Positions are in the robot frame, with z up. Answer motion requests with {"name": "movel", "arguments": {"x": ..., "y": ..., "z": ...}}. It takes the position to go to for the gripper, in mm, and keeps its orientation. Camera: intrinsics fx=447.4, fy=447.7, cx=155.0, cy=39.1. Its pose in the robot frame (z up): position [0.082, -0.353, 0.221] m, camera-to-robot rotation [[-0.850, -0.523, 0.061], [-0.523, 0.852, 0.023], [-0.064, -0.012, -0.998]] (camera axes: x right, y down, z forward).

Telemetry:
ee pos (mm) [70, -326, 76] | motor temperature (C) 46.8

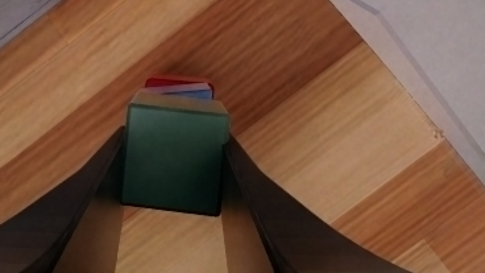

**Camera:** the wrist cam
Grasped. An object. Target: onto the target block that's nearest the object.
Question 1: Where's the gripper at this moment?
[70, -326, 76]
